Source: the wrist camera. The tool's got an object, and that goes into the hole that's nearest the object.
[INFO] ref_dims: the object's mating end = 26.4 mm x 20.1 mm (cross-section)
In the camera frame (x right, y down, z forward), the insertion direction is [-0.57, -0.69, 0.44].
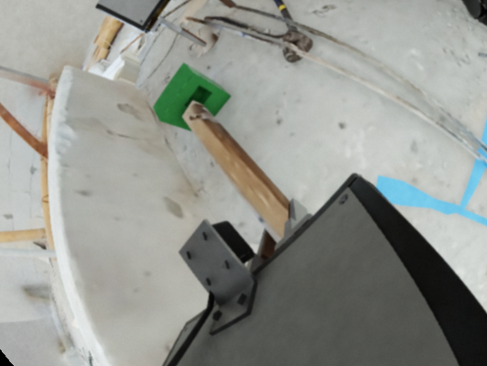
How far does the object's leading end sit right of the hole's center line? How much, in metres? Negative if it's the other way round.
-0.0152

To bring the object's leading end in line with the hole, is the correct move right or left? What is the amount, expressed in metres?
Right, 0.0152 m

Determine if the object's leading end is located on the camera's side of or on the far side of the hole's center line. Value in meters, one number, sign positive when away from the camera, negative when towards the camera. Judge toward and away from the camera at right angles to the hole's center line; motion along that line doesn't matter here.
0.0073

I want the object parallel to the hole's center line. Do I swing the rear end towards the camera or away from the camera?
Away

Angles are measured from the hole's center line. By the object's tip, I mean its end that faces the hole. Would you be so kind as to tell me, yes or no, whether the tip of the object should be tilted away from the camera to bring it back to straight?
No

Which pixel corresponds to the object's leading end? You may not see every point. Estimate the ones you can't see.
(192, 110)

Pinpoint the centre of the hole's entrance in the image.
(198, 98)

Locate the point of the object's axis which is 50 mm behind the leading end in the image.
(209, 132)

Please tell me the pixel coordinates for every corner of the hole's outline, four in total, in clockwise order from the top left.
(199, 85), (212, 92), (198, 111), (184, 105)

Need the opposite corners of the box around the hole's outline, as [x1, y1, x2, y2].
[184, 85, 212, 111]

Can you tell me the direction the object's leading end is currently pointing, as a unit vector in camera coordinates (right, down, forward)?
[-0.56, -0.67, 0.49]

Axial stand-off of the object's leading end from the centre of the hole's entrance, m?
0.0032 m

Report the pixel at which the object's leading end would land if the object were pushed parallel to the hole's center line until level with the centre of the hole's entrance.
(191, 109)

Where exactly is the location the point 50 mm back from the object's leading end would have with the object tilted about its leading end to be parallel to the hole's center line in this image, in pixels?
(210, 134)
